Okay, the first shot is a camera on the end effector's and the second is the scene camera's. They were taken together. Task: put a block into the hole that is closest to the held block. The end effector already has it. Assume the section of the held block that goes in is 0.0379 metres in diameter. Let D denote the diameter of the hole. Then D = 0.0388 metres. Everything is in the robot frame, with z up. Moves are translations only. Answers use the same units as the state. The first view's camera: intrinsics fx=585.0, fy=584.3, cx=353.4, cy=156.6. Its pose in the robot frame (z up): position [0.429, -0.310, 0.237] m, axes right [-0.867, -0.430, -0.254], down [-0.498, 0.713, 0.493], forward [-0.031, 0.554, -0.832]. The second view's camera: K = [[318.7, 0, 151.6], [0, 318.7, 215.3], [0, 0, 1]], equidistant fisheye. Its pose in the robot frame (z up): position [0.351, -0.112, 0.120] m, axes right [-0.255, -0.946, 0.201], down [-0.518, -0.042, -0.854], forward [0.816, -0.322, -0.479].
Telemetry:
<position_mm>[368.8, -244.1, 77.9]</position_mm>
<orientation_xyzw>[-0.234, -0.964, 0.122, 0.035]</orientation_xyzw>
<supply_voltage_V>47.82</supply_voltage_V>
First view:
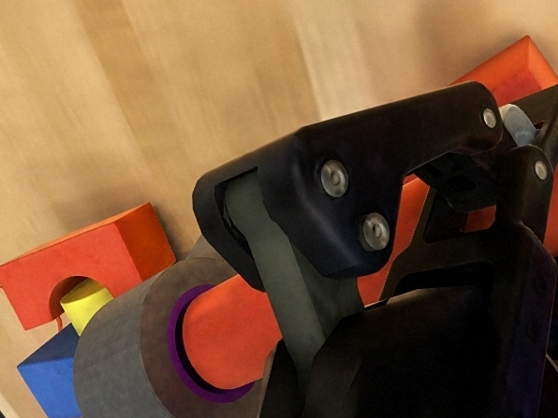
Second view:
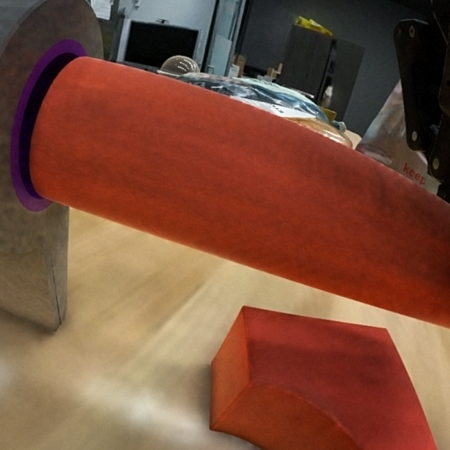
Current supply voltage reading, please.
47.82 V
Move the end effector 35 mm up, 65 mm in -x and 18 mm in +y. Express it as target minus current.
[-65.0, 18.0, 35.0]
